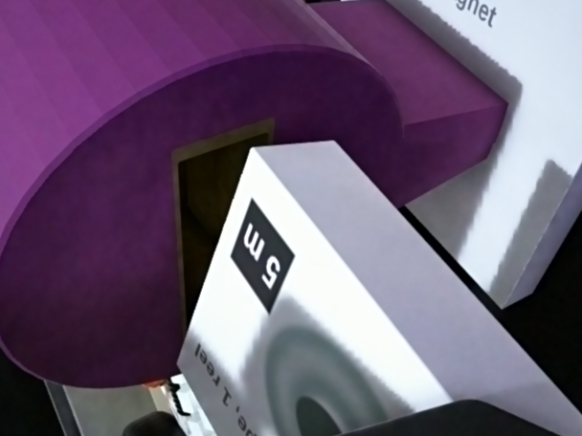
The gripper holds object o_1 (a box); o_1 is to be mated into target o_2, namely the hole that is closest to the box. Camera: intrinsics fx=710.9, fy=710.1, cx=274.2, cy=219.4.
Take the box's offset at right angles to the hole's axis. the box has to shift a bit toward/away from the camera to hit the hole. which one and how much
away, 9.4 mm

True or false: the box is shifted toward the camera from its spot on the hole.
True

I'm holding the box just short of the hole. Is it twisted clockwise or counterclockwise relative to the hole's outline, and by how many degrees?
Clockwise, 16.6 degrees.

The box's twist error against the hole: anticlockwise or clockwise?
The twist error is clockwise.

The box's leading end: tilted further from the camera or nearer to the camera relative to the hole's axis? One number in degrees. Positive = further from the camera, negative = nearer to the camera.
0.7
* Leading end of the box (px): [246, 260]
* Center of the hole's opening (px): [222, 244]
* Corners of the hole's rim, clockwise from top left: [177, 162], [268, 130], [254, 303], [185, 334]
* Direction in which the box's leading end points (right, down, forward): [-0.50, -0.66, 0.55]
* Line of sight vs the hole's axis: 56.2 degrees
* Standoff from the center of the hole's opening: 11.6 mm
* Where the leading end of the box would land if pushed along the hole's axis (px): [214, 213]
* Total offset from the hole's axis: 9.6 mm
